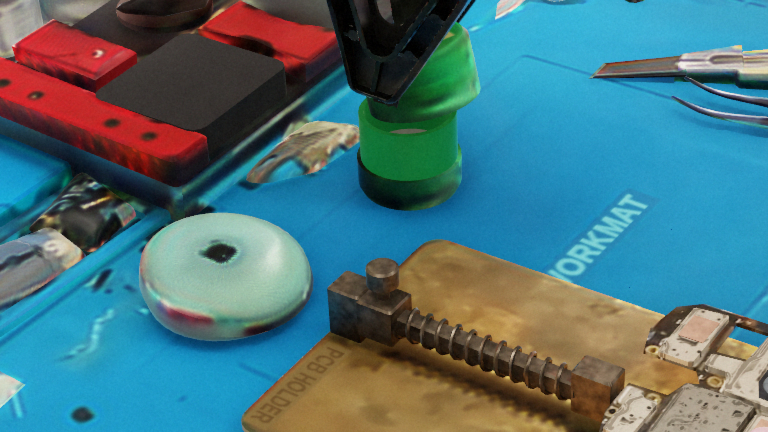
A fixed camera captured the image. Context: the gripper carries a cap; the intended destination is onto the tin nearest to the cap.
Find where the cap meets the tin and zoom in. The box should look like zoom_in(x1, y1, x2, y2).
zoom_in(330, 0, 580, 250)
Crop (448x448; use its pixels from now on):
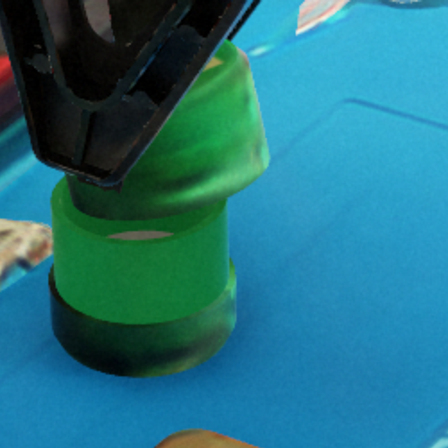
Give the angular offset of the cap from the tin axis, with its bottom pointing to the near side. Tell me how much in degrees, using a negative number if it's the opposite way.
9
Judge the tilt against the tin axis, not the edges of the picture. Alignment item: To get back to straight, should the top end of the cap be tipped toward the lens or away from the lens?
The top end should be tipped 9° toward the lens.
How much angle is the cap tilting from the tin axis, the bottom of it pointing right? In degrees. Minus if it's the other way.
10
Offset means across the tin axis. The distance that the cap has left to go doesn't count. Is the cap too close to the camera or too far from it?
Too close
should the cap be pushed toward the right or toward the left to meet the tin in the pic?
toward the left
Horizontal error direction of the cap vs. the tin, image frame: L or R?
R
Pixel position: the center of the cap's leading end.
(170, 176)
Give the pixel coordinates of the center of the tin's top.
(138, 197)
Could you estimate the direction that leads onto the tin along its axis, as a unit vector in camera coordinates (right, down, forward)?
[0.04, 0.82, 0.57]
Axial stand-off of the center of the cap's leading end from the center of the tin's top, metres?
0.005 m
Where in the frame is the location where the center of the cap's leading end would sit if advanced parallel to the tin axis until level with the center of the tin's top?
(171, 204)
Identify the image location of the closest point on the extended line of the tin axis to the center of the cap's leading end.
(137, 169)
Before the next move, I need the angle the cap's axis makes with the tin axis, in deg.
14 degrees
